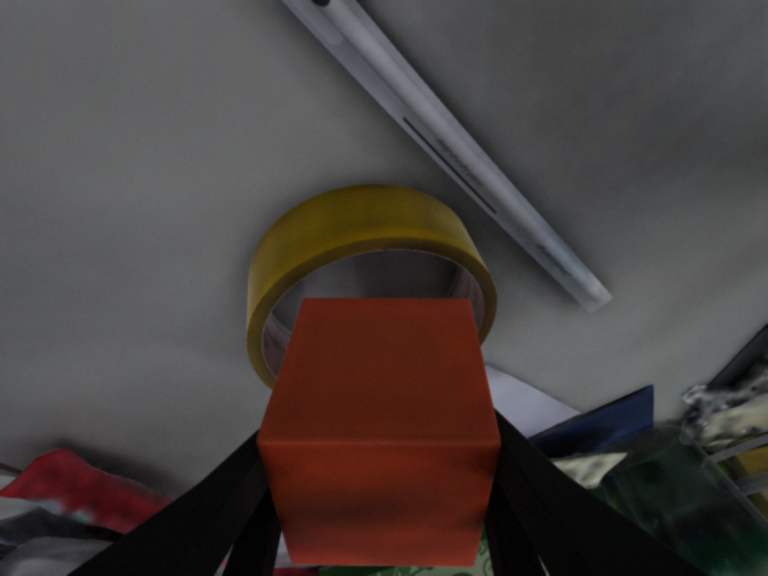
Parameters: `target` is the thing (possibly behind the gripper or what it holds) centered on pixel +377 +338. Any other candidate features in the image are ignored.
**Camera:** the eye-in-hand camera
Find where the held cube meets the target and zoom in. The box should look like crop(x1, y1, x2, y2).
crop(180, 100, 640, 560)
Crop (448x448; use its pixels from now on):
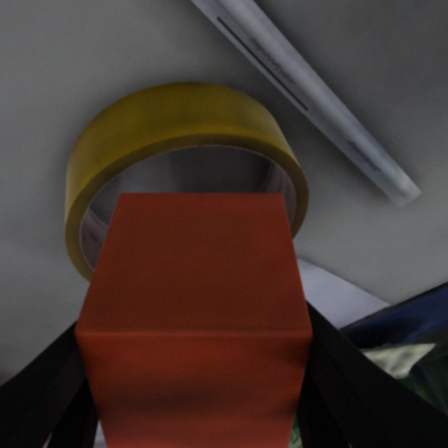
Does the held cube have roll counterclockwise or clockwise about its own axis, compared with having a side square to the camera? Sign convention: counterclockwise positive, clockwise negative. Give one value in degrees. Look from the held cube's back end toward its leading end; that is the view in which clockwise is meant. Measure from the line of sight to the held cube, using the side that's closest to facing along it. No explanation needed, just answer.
1
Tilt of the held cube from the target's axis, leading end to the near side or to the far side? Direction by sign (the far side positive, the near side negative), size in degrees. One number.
11
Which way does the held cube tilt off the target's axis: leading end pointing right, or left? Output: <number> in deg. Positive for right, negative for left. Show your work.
Leading end at [201, 254]
30 mm back along its center line: [200, 331]
If it were straight, that would be at [223, 339]
The difference has a component of 20.6 px left
At about 3.68 px/mm, that's 20.6 / 3.68 = 5.6 mm
Its back end leans asin(5.6 / 30) = 11° that way, so its leading end points right
=> 11
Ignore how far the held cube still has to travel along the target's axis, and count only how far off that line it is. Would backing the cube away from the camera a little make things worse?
No
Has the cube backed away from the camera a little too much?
No
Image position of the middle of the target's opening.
[192, 232]
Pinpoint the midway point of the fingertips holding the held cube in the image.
[197, 317]
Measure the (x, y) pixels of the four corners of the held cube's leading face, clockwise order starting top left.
[119, 191], [282, 191], [268, 305], [135, 305]
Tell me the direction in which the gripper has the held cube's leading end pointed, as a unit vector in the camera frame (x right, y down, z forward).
[0.01, -0.55, 0.83]
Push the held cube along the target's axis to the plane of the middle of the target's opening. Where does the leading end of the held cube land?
[193, 225]
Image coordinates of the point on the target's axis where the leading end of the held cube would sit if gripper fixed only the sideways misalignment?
[200, 261]
